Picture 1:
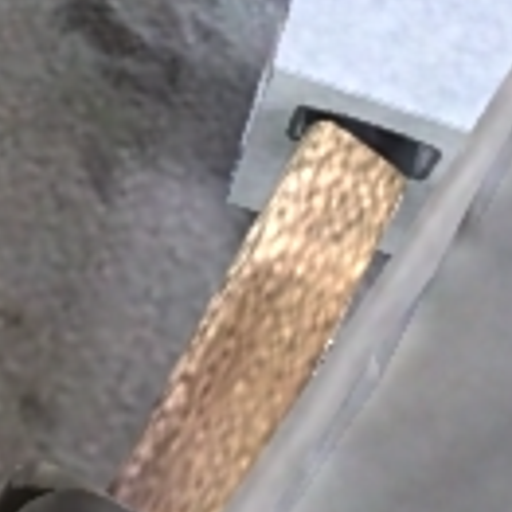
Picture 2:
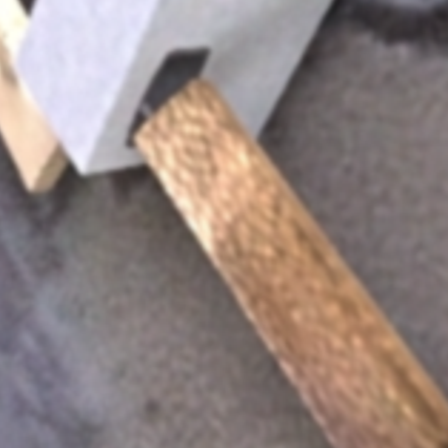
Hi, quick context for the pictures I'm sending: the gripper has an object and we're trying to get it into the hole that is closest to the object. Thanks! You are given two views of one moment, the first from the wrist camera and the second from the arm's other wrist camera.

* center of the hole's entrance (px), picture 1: (363, 142)
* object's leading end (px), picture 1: (359, 153)
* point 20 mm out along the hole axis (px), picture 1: (332, 270)
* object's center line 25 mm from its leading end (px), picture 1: (277, 311)
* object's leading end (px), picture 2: (170, 108)
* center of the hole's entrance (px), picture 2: (165, 98)
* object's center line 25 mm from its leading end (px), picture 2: (261, 239)
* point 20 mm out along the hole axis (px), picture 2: (234, 189)
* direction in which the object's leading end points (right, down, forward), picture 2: [-0.57, -0.73, 0.37]
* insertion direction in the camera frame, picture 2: [-0.56, -0.60, 0.57]
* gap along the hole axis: 2.0 mm
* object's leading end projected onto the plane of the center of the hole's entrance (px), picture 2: (164, 100)
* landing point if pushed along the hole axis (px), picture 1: (362, 141)
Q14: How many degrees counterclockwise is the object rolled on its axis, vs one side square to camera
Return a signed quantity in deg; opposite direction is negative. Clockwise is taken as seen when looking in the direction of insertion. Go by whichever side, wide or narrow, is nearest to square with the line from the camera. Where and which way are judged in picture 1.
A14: -20
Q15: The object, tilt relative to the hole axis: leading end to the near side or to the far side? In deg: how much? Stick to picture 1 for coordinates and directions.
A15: near side, 7°
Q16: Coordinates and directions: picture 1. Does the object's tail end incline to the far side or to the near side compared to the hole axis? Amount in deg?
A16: far side, 7°
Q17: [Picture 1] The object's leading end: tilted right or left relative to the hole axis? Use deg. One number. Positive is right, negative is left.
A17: 12
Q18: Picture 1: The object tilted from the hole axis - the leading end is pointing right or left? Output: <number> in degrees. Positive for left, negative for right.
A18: -12
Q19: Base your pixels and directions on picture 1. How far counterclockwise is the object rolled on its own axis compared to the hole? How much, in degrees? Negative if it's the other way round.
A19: -19
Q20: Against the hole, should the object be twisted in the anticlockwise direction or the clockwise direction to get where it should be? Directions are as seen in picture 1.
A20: anticlockwise
